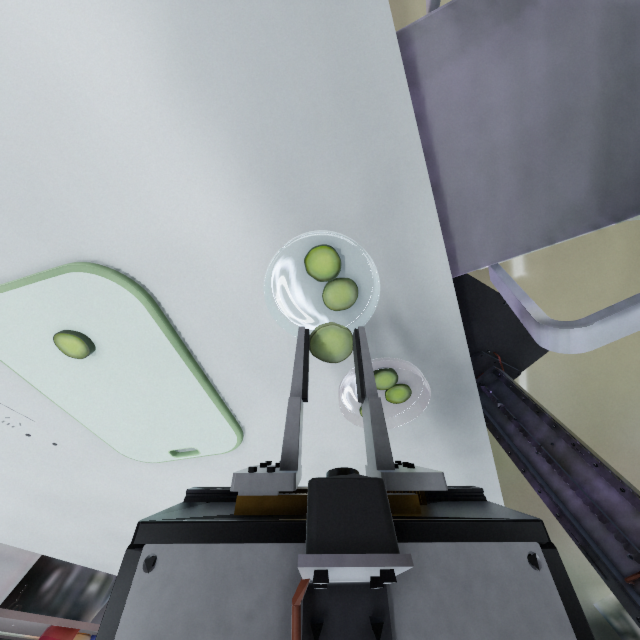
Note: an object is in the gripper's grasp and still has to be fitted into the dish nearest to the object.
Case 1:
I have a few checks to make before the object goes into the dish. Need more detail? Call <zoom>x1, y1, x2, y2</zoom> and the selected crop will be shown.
<zoom>180, 160, 440, 420</zoom>
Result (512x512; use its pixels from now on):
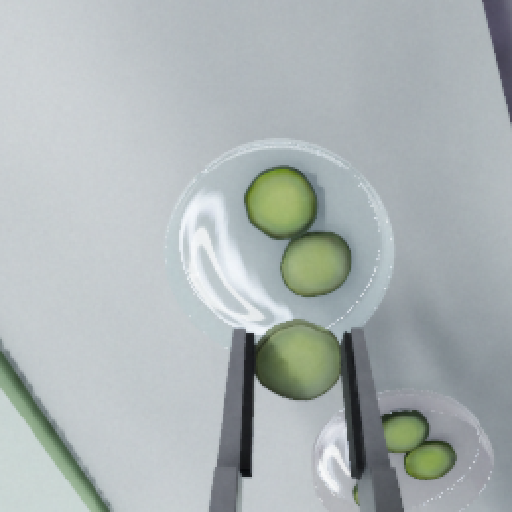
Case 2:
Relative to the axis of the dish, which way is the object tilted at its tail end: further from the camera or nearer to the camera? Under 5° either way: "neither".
nearer
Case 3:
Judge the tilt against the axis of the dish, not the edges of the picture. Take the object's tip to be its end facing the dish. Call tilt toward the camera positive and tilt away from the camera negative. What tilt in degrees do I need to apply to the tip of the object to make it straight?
+10°
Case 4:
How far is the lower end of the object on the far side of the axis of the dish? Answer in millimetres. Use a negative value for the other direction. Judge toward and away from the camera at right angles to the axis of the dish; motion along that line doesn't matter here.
21.4
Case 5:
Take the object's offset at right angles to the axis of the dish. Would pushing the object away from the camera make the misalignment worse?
Yes
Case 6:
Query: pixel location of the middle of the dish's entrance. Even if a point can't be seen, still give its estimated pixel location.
(279, 266)
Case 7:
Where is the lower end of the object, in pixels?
(296, 357)
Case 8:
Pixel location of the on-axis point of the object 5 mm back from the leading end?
(296, 362)
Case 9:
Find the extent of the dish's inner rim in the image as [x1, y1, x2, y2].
[168, 147, 389, 357]
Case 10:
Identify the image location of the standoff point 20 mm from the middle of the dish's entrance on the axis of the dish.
(279, 285)
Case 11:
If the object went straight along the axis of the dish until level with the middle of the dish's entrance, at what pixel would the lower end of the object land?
(292, 310)
